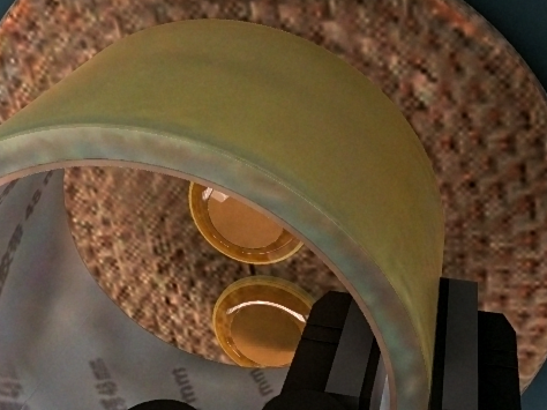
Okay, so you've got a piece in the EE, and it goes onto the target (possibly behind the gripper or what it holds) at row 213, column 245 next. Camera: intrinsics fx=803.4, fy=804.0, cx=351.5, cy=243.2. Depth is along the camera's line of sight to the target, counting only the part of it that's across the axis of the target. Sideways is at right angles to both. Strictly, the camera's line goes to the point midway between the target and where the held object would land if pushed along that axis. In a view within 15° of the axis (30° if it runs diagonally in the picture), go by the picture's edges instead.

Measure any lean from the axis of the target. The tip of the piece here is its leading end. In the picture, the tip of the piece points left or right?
left
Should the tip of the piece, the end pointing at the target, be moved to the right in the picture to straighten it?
Yes
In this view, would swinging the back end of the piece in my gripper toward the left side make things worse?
No
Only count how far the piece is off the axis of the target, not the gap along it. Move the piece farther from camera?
Yes
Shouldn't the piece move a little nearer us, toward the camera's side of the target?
No
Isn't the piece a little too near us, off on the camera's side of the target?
Yes
